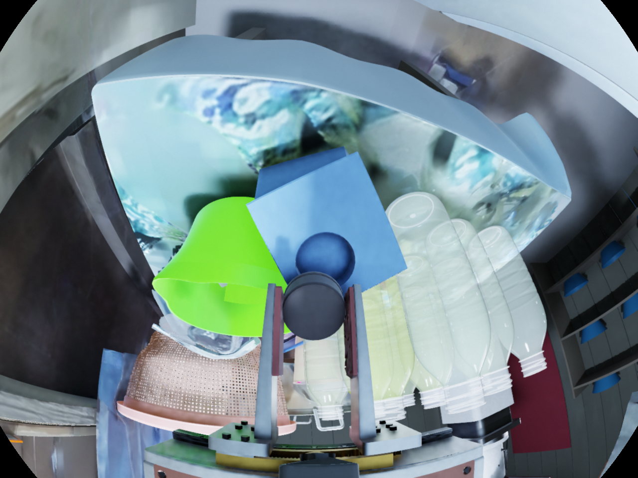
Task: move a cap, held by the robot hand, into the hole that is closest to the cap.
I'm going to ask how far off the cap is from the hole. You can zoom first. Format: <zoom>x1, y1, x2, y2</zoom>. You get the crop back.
<zoom>230, 160, 450, 380</zoom>
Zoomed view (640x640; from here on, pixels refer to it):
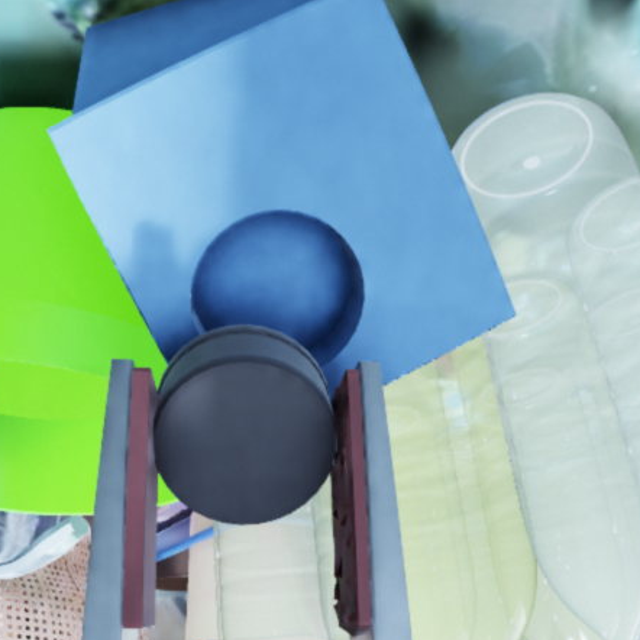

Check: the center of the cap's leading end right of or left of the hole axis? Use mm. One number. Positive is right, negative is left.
-13.1

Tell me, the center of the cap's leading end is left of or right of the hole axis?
Left

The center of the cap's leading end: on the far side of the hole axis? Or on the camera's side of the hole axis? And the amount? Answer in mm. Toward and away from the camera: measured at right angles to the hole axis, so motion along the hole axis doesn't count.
17.4 mm to the far side

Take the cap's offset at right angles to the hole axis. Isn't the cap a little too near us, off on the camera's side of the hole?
No

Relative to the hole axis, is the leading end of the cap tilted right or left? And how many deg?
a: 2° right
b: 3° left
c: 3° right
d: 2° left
c

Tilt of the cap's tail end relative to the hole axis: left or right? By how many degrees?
3° left

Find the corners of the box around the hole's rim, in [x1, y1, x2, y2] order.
[191, 210, 364, 379]

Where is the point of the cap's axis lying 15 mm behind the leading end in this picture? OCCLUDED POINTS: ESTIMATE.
(244, 437)

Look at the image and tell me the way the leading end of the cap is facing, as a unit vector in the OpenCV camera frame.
[-0.04, -0.14, 0.99]

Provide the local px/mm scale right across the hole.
5.1

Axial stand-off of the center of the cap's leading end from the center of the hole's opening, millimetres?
Unclear from nearly end-on: about 0 to 11 mm. A side view would settle it.

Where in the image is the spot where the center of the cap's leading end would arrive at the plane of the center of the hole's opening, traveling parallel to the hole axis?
(241, 397)

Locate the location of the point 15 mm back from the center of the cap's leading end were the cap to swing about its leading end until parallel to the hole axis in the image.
(249, 436)

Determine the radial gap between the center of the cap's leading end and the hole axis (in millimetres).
21.8
